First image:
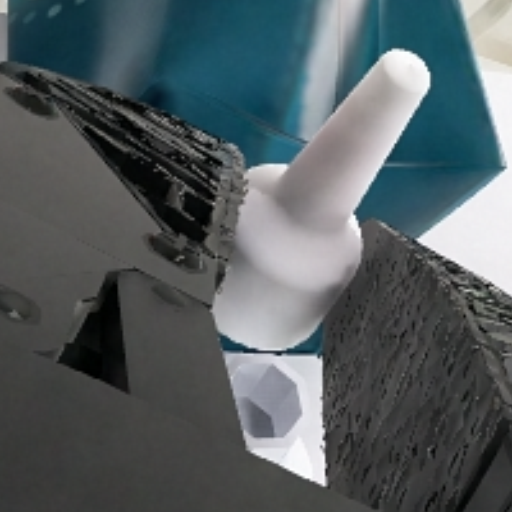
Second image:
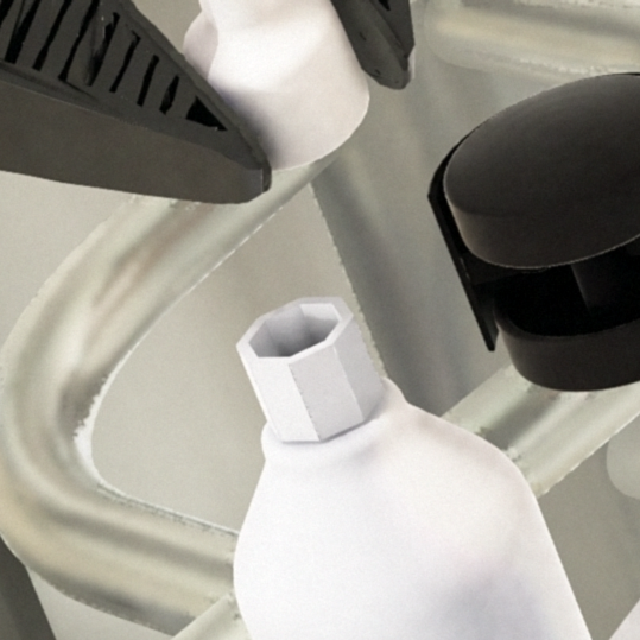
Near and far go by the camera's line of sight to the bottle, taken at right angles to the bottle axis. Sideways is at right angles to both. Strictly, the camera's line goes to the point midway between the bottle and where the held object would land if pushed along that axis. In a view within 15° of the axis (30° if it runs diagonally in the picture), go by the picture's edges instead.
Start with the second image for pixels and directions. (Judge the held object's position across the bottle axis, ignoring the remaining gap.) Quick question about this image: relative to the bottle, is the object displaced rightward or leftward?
It's displaced rightward.
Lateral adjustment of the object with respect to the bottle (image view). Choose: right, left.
Left
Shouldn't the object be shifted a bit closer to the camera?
Yes
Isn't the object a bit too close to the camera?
No
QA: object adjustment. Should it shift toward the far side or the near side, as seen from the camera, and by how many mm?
Near side, 4.2 mm
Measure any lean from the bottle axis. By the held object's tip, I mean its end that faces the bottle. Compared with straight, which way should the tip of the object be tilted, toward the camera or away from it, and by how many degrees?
Toward the camera, 10.7°
